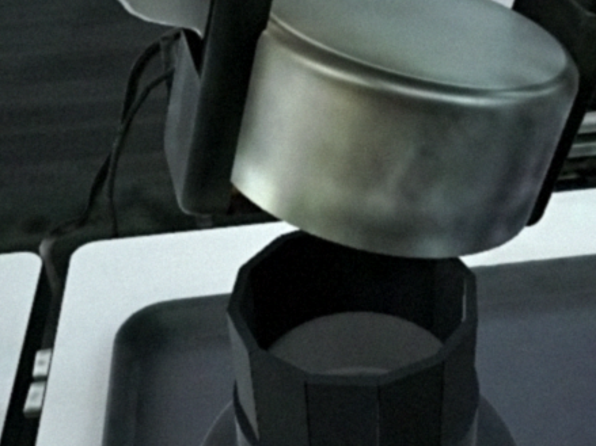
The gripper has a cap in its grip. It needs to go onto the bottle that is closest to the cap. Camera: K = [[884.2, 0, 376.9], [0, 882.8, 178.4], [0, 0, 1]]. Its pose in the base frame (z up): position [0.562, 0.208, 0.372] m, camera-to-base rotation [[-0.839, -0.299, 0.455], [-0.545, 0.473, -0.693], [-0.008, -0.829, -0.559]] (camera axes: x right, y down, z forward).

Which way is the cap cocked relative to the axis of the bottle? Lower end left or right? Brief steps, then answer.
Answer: Lower end at [374, 163]
20 mm back along its center line: [406, 44]
If it were straight, that would be at [373, 45]
The difference has a component of 33.3 px right
At about 7.0 px/mm, that's 33.3 / 7.0 = 4.8 mm
Its back end leans asin(4.8 / 20) = 14° that way, so its lower end points left
Answer: left

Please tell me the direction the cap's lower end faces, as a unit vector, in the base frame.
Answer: [0.15, 0.20, -0.97]

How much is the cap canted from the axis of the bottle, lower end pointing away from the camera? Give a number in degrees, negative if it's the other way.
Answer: -5

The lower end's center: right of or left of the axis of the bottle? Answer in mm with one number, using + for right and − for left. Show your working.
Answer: Lower end at [374, 163], bottle at [354, 292]
Gap along the axis ≈ 28.4 mm
Pushed straight on, it lands at [376, 301]
Its miss has a component of 21.6 px right
Scale that way ≈ 5.76 px/mm
Offset = 21.6 / 5.76 = 3.8 mm
Answer: +3.8

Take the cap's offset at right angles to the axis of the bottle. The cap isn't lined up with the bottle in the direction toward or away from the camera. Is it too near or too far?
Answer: Too near

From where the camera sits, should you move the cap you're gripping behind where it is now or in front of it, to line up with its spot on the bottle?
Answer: Behind

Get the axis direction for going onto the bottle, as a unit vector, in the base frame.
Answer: [0.00, 0.00, -1.00]

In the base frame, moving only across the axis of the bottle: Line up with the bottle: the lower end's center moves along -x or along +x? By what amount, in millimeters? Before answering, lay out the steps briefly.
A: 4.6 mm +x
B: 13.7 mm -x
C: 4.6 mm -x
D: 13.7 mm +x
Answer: Move right ≈ -3.8 mm, along [-0.82, -0.57, 0.00]
Move farther from the camera ≈ 2.6 mm, along [0.57, -0.82, 0.00]
x: -3.8 × -0.82 + 2.6 × 0.57 = 4.6 mm
Answer: A

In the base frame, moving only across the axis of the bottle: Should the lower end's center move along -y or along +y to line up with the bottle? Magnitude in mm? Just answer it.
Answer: 0.0 mm

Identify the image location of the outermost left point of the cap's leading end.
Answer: [212, 132]

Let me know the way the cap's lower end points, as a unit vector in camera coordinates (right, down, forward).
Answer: [-0.23, 0.85, 0.47]
